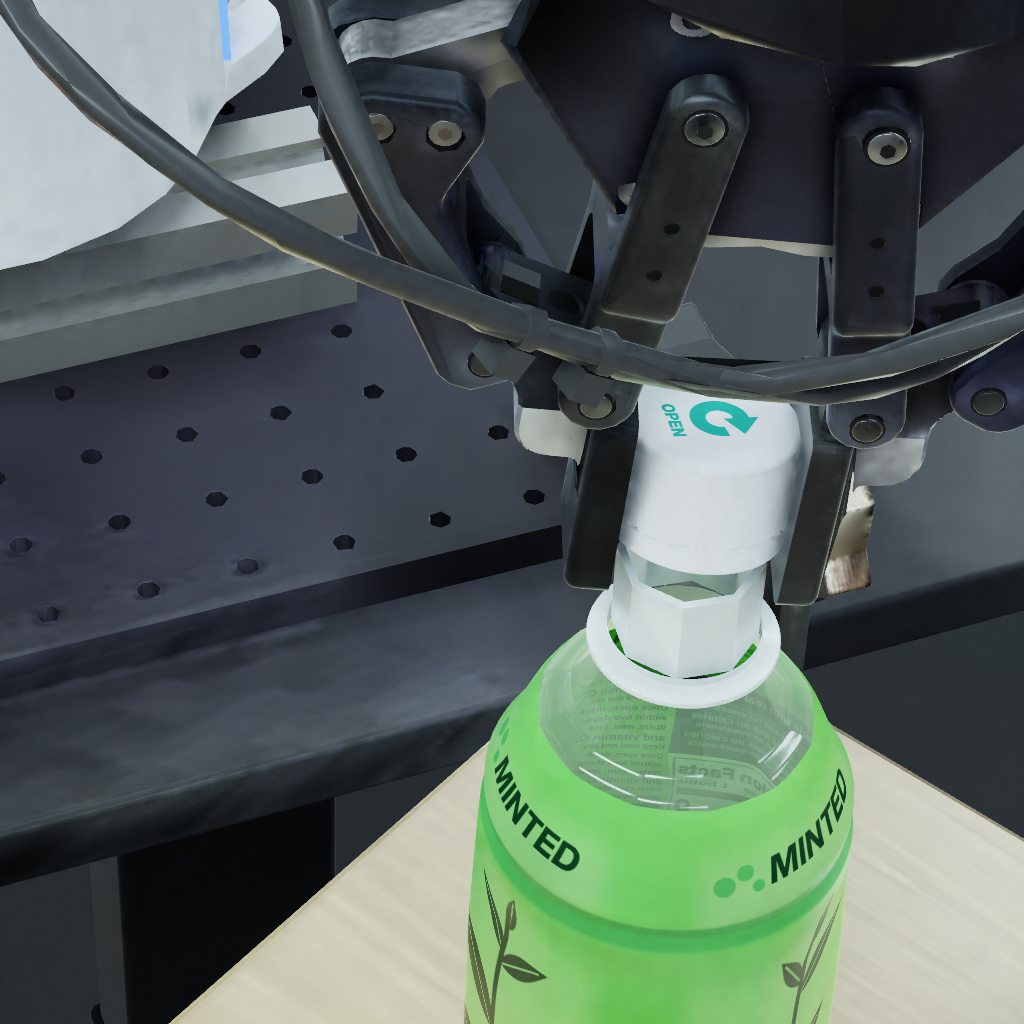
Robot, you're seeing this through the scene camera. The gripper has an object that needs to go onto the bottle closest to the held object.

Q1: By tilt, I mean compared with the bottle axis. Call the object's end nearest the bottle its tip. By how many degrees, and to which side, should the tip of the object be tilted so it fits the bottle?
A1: 3° to the right

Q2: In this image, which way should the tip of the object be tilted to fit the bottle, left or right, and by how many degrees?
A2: Right, 3 degrees

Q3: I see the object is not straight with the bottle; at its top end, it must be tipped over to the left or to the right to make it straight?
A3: It must be tipped to the left.

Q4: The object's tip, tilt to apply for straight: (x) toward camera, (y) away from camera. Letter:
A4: y
